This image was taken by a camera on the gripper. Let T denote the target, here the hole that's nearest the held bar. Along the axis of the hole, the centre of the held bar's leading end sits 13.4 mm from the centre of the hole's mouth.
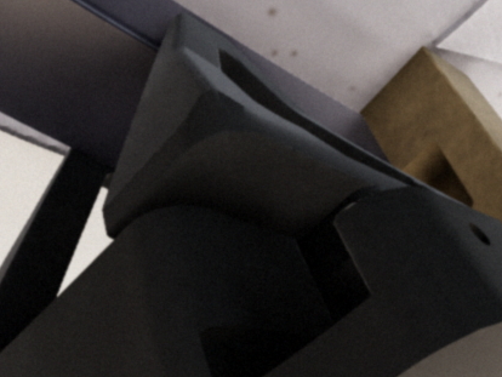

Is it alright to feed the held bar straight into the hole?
Not yet. Swing the held bar's rear end 5° away from the camera, pivoting on its leading end. Shift the held bar 0.7 mm down in the image and 19.4 mm towards the camera. Then push it straight in.
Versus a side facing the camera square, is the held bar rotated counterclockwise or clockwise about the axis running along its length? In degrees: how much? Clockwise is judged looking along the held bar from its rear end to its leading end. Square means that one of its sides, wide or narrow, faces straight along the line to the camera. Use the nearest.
Clockwise, 31°
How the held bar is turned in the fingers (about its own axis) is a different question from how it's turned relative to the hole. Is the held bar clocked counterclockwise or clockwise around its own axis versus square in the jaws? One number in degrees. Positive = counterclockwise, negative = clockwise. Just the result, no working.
-2
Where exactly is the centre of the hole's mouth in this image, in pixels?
(411, 209)
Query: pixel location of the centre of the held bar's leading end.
(339, 179)
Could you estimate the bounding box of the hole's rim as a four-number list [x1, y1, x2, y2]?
[355, 138, 475, 281]
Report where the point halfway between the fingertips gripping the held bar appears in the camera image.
(150, 84)
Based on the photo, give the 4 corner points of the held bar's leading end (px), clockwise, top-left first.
(289, 182), (363, 113), (398, 173), (315, 245)
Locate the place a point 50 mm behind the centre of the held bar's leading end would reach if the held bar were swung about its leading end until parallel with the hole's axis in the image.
(203, 117)
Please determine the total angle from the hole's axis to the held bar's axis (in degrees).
5°
